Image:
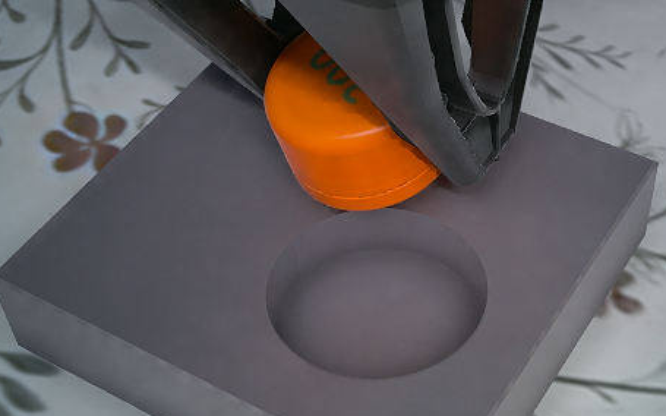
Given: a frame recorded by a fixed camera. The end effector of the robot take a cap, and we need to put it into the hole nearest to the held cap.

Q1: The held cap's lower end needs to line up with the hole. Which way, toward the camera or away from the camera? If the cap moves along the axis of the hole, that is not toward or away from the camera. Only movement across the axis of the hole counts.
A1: toward

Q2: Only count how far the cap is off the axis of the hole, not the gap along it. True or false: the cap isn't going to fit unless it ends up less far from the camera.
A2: True

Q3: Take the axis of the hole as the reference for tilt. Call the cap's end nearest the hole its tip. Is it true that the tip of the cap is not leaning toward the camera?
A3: Yes

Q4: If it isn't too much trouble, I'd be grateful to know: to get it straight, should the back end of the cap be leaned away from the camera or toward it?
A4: Away

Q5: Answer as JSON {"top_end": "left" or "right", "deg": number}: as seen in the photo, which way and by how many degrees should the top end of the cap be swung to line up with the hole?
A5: {"top_end": "right", "deg": 13}

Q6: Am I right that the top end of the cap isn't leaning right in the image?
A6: Yes

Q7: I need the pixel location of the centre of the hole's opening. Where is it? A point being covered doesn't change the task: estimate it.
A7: [376, 288]

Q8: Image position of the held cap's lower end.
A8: [374, 140]

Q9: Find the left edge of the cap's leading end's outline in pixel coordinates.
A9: [291, 157]

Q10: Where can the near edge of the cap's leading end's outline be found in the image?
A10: [381, 209]

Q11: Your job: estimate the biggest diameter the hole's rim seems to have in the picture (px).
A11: 222 px

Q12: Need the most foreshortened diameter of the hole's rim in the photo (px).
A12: 170 px

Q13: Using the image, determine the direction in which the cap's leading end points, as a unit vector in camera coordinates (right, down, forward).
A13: [0.25, 0.52, 0.82]

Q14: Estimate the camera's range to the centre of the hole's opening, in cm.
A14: 20.5 cm

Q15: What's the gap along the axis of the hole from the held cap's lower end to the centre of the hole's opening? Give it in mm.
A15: 6.4 mm

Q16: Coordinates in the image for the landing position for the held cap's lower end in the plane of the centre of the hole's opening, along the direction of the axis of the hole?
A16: [376, 166]

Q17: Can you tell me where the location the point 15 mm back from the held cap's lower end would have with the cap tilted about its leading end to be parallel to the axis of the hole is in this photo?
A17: [370, 73]

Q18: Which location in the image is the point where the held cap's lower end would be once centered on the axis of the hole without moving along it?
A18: [374, 263]
